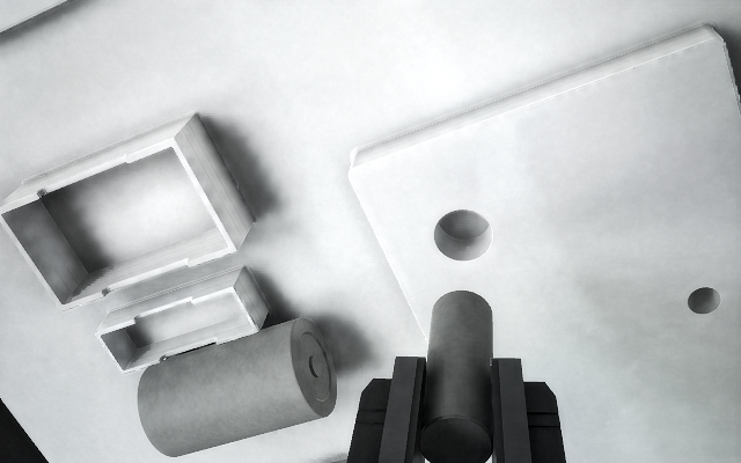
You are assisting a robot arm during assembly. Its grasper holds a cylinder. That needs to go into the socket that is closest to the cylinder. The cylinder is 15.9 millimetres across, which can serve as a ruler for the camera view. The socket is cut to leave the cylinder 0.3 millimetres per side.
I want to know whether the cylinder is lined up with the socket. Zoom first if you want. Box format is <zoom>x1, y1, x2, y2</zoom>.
<zoom>290, 130, 620, 460</zoom>
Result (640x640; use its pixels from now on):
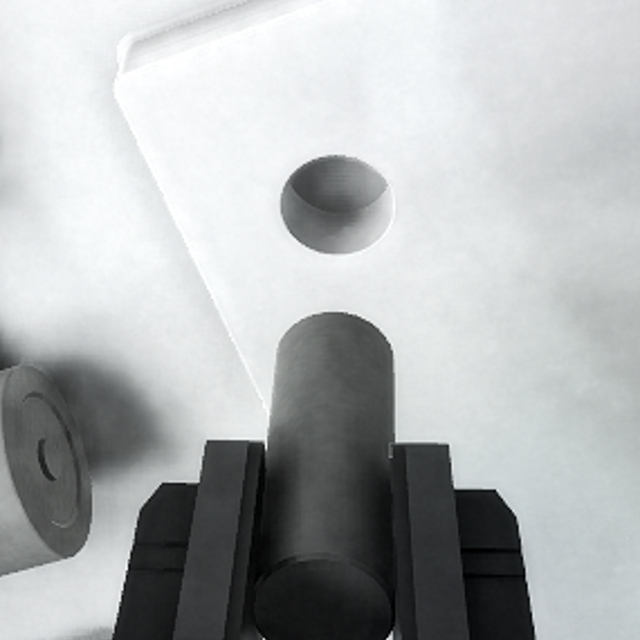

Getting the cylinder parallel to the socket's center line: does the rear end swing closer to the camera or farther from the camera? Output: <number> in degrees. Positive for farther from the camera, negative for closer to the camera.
-1

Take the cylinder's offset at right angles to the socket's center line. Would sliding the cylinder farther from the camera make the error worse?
Yes

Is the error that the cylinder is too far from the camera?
Yes

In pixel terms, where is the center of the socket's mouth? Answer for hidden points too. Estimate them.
[336, 206]

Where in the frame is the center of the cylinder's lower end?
[334, 359]

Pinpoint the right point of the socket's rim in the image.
[393, 209]

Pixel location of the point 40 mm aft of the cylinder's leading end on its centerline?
[325, 556]

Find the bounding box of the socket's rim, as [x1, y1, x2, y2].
[280, 156, 393, 254]

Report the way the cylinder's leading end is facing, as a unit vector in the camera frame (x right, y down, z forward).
[0.12, -0.47, 0.87]

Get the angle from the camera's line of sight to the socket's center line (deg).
28°

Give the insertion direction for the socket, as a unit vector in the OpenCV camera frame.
[0.12, -0.46, 0.88]

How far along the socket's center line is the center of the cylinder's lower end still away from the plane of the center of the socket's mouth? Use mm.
30.5 mm

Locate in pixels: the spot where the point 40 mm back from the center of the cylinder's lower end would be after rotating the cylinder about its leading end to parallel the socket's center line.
[325, 553]

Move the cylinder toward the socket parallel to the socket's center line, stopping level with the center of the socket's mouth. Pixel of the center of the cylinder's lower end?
[340, 249]
